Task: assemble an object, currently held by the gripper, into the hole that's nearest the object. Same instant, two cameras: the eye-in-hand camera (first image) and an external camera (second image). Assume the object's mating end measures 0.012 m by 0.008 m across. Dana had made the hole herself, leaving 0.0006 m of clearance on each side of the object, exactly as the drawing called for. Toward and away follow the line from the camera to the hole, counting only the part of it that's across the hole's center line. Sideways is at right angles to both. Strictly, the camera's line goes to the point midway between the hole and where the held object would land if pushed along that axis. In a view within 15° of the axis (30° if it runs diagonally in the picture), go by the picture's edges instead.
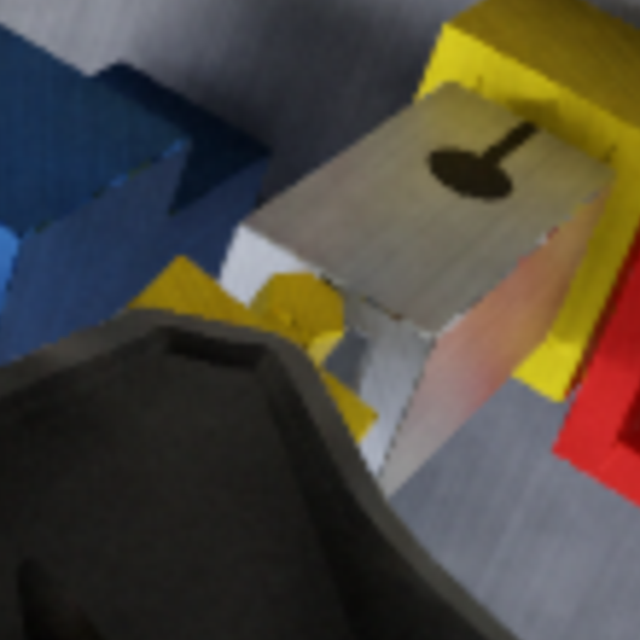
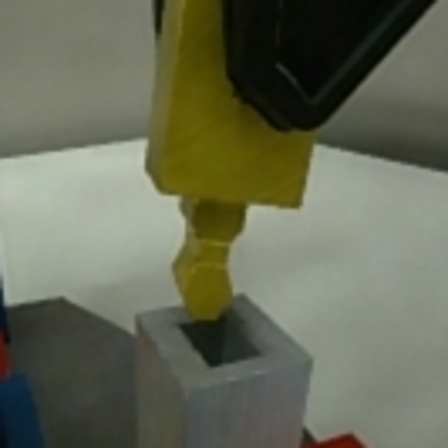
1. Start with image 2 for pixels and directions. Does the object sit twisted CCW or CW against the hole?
It sits twisted 14° CW.

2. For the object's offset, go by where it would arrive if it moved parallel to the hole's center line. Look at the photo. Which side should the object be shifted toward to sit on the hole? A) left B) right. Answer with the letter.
B

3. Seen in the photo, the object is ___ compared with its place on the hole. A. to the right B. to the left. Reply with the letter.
B

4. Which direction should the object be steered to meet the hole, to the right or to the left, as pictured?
It should be steered to the right.

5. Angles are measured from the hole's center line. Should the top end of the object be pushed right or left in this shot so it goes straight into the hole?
Left.

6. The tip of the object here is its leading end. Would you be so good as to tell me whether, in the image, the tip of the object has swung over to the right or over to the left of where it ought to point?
It has swung 6° over to the left.

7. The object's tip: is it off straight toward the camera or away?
Toward, by 8°.

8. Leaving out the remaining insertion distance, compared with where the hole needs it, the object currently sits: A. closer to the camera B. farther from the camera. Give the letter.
B

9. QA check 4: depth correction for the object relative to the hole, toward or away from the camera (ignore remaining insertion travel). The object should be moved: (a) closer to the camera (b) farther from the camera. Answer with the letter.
a
